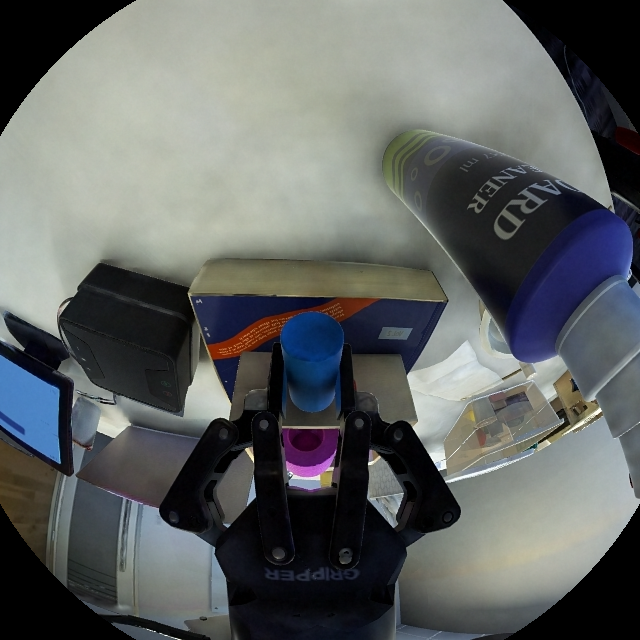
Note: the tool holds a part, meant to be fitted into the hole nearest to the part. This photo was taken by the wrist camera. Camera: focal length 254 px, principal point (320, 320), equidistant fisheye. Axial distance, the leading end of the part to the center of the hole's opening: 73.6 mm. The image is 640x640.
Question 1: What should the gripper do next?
Swing the part's back end 3° away from the viewer, pivoting on its leading end. Move the part 5 mm to the left and 5 mm toward the viewer. Then push it straight in.
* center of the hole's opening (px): (306, 434)
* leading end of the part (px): (312, 391)
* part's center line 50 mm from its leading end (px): (311, 346)
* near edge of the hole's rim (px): (306, 451)
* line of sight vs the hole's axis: 19°
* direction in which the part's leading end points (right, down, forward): [-0.02, 0.66, 0.75]
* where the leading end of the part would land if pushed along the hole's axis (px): (311, 430)
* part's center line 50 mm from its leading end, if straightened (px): (313, 342)
